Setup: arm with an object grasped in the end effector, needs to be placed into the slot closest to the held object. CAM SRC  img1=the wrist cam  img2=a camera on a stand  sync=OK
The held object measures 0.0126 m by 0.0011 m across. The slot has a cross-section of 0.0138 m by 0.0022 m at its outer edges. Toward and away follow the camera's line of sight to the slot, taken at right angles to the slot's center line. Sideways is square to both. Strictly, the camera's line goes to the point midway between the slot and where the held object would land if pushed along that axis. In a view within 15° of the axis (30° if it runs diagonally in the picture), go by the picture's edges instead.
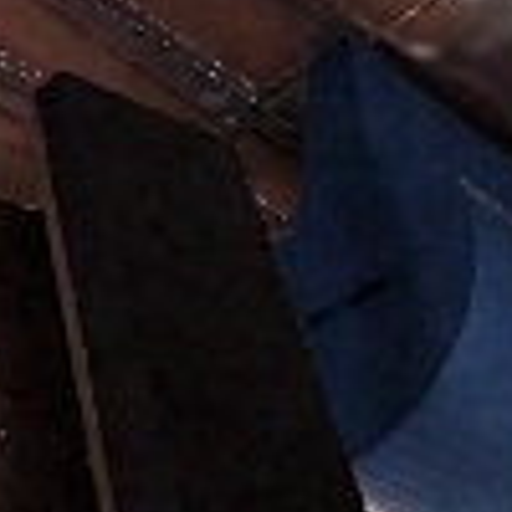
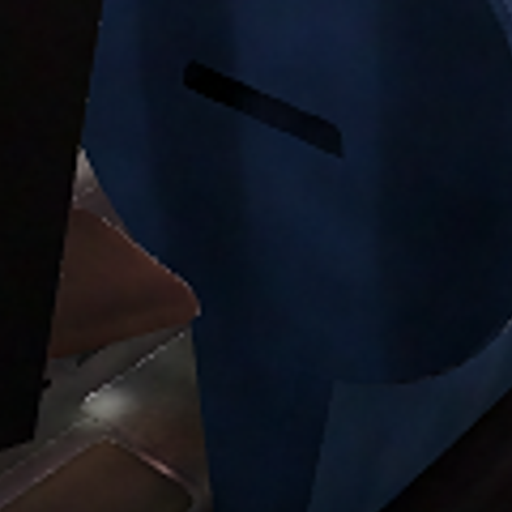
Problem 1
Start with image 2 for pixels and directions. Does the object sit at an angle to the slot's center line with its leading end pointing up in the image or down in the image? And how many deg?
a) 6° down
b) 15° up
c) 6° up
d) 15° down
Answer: d
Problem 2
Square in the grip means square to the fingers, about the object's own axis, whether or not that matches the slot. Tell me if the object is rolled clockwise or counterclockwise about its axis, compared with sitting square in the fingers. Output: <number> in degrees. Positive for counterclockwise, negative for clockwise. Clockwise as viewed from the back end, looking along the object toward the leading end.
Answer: -9
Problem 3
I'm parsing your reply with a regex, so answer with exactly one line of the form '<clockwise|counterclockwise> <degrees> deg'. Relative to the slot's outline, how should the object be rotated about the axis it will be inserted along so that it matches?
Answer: counterclockwise 5 deg
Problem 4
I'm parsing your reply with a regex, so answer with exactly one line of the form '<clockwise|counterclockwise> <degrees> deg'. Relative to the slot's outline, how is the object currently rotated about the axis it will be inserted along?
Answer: clockwise 5 deg
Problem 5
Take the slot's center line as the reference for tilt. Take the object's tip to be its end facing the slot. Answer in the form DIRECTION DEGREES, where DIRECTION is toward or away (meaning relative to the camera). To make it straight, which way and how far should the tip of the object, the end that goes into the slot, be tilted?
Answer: toward 10
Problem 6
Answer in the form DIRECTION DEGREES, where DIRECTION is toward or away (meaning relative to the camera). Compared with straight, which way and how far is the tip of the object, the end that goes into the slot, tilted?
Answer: away 10
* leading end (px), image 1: (262, 243)
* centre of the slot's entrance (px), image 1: (343, 305)
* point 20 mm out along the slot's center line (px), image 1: (227, 236)
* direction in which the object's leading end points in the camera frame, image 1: [0.63, 0.27, 0.73]
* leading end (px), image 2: (144, 253)
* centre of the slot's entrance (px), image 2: (260, 106)
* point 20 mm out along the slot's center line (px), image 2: (23, 241)
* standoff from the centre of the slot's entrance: 1.23 cm
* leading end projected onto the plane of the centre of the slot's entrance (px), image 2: (279, 169)
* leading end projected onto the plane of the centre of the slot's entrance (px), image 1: (331, 284)
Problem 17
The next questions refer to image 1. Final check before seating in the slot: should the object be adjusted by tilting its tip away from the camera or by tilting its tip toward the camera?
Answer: It should be adjusted by tilting its tip 15° toward the camera.
